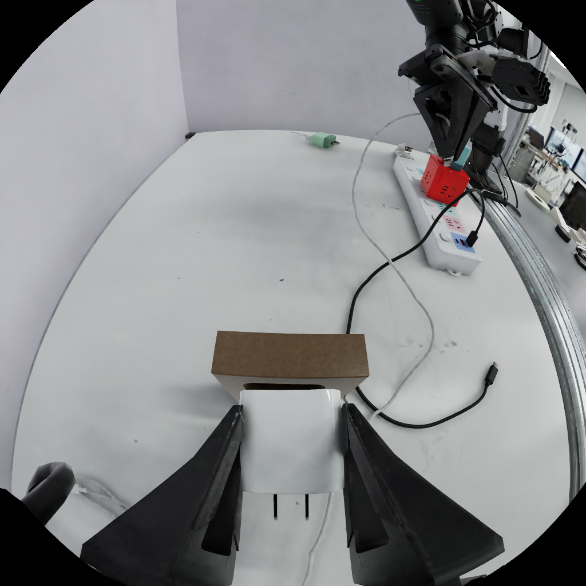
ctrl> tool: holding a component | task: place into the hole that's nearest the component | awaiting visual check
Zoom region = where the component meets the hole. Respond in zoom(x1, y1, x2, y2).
zoom(120, 260, 430, 570)
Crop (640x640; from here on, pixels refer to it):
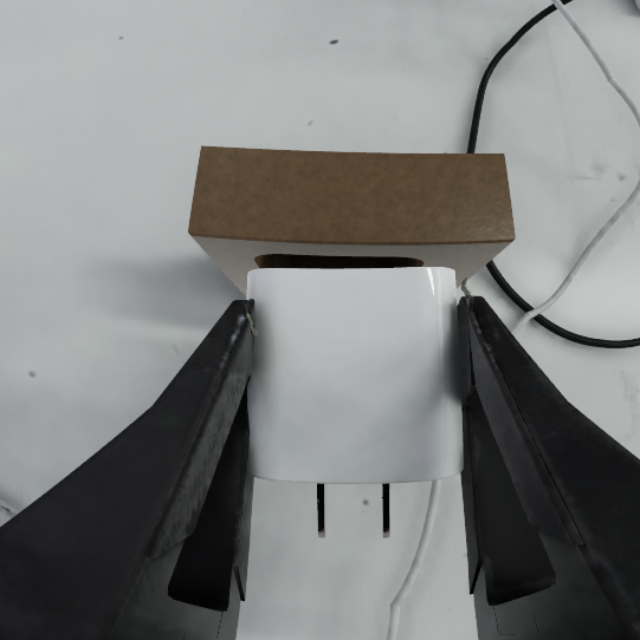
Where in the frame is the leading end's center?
(351, 278)
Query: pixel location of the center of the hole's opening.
(338, 268)
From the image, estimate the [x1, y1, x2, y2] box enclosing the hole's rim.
[254, 253, 423, 279]
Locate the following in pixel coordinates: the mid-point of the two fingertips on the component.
(351, 326)
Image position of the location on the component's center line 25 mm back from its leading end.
(352, 392)
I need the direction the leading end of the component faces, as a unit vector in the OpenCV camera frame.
[-0.01, -0.85, 0.53]
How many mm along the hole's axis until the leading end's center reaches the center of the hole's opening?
7.6 mm
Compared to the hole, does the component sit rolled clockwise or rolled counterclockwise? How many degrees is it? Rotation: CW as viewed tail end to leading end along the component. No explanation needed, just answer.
4° counterclockwise
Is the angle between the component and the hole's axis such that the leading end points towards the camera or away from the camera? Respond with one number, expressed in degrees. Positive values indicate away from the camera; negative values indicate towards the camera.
-3
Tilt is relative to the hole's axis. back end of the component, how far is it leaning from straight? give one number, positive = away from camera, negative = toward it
+3°
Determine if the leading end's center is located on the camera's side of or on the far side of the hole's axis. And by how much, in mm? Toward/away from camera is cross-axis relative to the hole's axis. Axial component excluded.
24.0 mm to the camera's side
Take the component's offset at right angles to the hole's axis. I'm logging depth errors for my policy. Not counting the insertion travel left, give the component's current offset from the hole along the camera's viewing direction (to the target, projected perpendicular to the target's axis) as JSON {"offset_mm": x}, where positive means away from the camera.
{"offset_mm": -24.0}
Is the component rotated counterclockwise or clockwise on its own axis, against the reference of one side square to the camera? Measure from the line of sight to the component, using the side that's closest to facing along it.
Counterclockwise
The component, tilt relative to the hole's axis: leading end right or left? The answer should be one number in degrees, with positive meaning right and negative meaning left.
-1
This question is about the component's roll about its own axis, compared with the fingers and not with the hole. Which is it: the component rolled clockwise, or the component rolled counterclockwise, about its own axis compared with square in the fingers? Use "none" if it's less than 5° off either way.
none
